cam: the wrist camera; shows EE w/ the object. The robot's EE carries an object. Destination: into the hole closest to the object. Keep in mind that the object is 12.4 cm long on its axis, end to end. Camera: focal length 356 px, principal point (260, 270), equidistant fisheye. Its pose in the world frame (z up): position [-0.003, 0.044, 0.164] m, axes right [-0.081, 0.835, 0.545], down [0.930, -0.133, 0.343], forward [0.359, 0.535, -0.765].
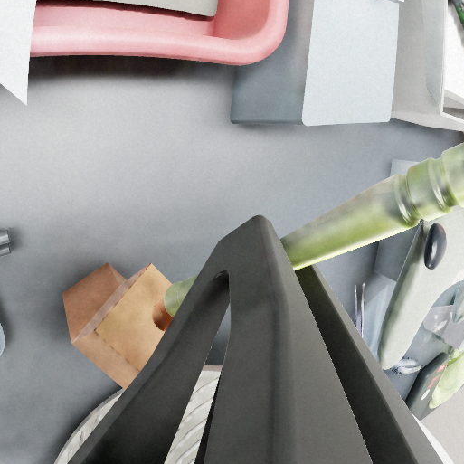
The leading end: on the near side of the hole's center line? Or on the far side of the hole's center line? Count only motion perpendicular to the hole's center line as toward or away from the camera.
Near side
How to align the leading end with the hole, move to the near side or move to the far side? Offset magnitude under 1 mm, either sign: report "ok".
Far side
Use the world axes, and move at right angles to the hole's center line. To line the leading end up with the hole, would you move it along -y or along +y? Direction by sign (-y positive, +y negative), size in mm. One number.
-4.3
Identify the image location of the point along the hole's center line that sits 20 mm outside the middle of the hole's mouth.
(199, 301)
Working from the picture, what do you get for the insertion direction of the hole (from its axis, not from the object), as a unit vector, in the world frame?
[0.57, -0.24, -0.78]
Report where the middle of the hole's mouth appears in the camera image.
(167, 314)
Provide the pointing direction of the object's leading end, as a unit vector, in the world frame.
[0.57, -0.26, -0.78]
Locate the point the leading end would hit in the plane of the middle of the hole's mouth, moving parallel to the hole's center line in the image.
(154, 312)
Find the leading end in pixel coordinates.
(177, 302)
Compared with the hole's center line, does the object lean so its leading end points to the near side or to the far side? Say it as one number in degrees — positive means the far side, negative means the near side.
-1
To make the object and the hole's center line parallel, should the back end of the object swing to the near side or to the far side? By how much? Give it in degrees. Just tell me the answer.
Near side, 1 deg
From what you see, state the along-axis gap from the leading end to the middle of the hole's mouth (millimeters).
15.0 mm
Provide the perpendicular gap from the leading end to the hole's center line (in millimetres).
4.6 mm
